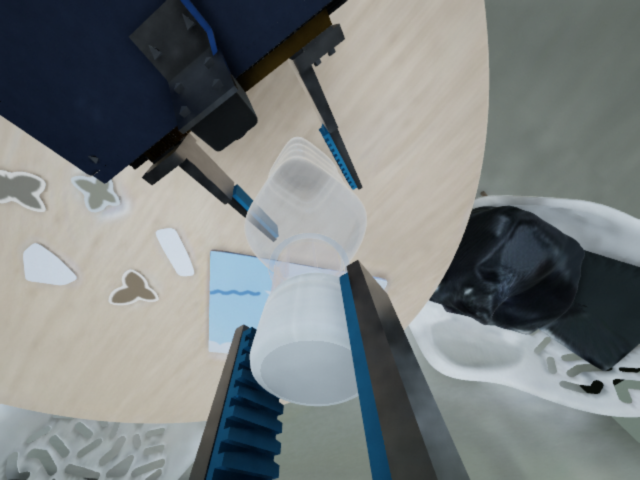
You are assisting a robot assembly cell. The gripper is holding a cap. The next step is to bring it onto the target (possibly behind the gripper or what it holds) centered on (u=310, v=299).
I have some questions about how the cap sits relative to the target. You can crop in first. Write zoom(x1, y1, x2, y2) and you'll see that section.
zoom(210, 210, 410, 410)
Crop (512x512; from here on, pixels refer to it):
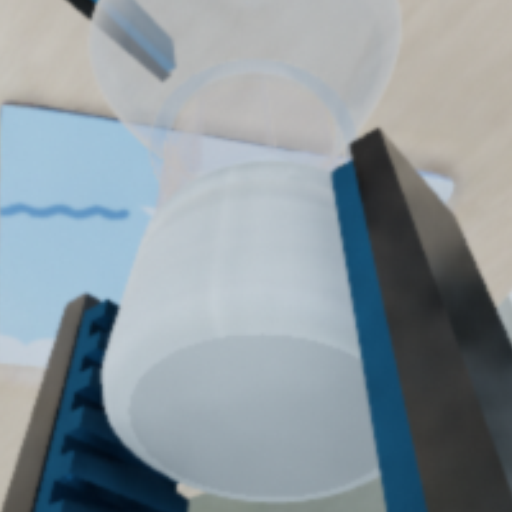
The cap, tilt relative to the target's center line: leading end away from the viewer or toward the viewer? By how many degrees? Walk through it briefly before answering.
If it were straight, the cap would be seen about 45° from end-on
It's seen about 46° from end-on
Its rear end leans 46 - 45 = 1° away from the viewer, so its leading end points toward the viewer
Answer: Toward, 1°
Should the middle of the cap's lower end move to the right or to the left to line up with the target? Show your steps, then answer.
Leading end at [274, 253], target at [258, 228]
Gap along the axis ≈ 5.0 mm
Pushed straight on, it lands at [271, 226]
Its miss has a component of 13.3 px to the right
Scale that way ≈ 7.43 px/mm
Offset = 13.3 / 7.43 = 1.8 mm
Answer: Left
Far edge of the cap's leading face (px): [280, 336]
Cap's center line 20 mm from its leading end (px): [266, 406]
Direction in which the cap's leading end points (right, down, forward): [0.03, -0.48, 0.88]
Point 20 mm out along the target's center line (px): [267, 361]
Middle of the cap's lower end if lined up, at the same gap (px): [260, 255]
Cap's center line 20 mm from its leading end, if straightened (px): [289, 404]
